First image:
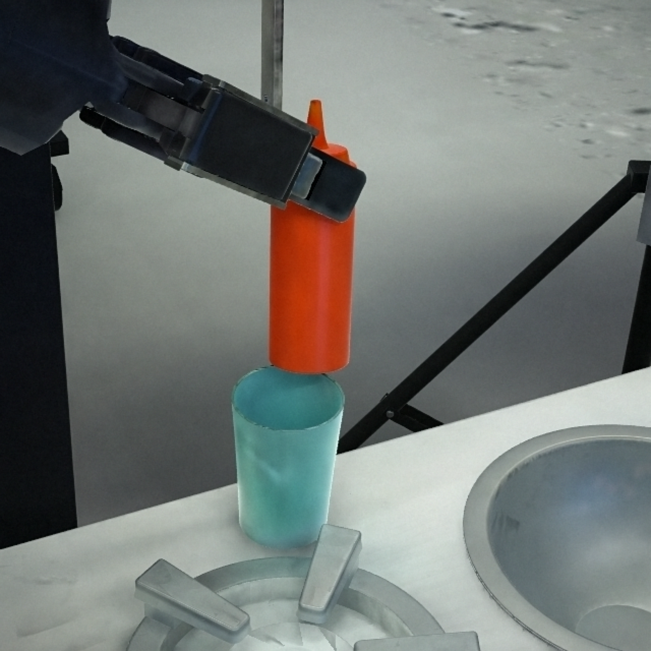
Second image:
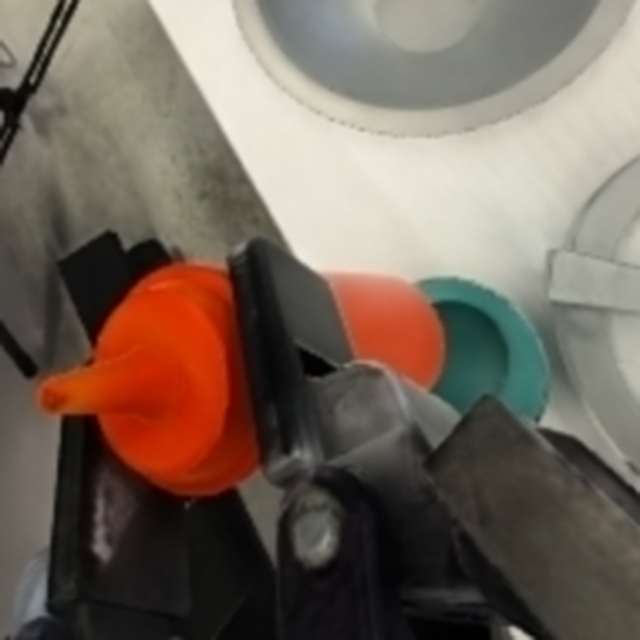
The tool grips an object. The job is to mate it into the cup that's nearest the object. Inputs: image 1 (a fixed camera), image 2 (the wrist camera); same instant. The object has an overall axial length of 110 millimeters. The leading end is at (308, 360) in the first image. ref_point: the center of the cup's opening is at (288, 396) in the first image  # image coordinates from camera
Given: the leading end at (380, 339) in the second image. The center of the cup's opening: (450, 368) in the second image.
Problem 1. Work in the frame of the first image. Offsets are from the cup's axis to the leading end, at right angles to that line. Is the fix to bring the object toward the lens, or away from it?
Toward the lens, 16.7 mm.

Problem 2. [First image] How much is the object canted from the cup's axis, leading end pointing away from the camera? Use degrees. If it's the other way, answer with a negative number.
-15

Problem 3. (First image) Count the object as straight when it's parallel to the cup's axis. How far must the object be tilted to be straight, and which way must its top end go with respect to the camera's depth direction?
15 degrees, top end toward the camera
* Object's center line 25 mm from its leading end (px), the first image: (310, 304)
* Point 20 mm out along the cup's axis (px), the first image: (289, 357)
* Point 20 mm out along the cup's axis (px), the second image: (449, 376)
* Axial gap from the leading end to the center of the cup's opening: 7.0 mm
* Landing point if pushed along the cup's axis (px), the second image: (383, 338)
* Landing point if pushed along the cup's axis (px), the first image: (308, 374)

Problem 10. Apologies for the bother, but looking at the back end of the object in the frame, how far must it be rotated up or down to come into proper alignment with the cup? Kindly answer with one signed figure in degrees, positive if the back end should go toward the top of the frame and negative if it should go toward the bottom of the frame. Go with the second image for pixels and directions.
+2°

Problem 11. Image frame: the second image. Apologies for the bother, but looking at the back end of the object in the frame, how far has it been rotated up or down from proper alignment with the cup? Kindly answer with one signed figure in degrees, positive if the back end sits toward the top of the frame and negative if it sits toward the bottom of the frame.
-2°
